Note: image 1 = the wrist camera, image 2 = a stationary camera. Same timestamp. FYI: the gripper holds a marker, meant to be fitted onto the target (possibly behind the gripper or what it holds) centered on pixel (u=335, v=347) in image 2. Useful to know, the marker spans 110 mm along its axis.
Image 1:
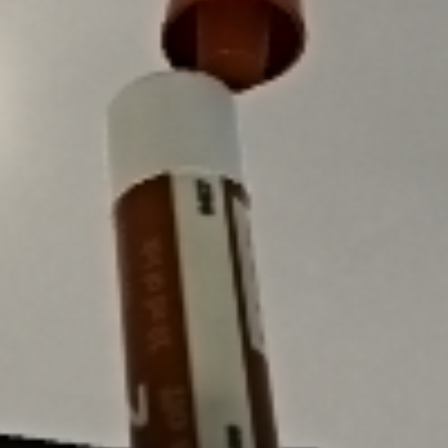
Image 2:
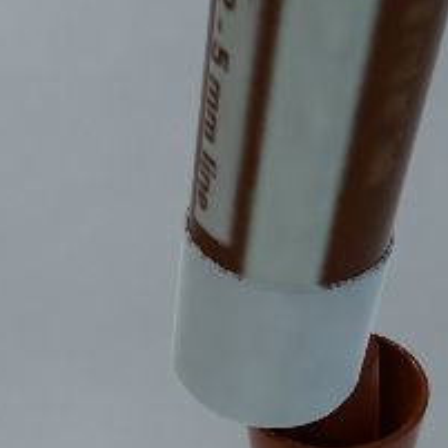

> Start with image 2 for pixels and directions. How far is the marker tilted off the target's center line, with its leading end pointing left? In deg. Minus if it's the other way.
8
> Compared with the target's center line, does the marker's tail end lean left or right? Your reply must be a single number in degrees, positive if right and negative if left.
8
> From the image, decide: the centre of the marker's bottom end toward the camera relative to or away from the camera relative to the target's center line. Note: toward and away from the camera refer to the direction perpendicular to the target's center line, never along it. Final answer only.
toward
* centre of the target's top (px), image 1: (230, 73)
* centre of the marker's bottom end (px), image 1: (169, 111)
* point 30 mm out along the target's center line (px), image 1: (220, 259)
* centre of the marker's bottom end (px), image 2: (262, 366)
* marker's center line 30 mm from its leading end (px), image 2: (312, 82)
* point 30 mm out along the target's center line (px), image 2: (346, 73)
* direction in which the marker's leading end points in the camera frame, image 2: [0.03, 0.68, 0.73]
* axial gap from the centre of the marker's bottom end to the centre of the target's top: 2.8 mm
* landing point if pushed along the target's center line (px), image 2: (263, 387)
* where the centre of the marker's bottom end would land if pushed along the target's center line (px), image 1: (170, 95)
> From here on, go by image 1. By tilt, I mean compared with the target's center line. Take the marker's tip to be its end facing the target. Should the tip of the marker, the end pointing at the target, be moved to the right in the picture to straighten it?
Yes
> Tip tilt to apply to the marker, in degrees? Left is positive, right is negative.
-8°
